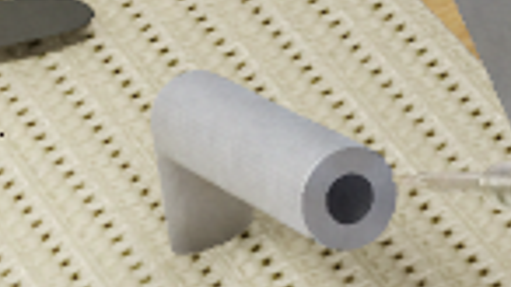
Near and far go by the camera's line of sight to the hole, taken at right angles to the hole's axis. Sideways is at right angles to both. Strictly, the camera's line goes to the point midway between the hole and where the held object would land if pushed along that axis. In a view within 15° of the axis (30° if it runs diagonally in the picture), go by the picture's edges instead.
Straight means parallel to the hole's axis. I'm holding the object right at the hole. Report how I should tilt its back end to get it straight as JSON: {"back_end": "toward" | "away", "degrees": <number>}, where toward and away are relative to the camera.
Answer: {"back_end": "away", "degrees": 9}
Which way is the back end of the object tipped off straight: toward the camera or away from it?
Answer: The back end is tipped toward the camera.
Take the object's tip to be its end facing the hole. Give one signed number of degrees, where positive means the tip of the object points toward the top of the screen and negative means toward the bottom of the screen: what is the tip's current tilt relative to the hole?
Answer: -8
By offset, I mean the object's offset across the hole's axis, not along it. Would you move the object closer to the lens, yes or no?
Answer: No
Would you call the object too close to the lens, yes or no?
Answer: Yes
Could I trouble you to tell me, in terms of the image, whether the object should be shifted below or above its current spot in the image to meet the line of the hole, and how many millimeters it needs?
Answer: Below, 5.6 mm
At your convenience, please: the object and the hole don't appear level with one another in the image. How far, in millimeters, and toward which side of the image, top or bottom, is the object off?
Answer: Toward the top, 5.6 mm
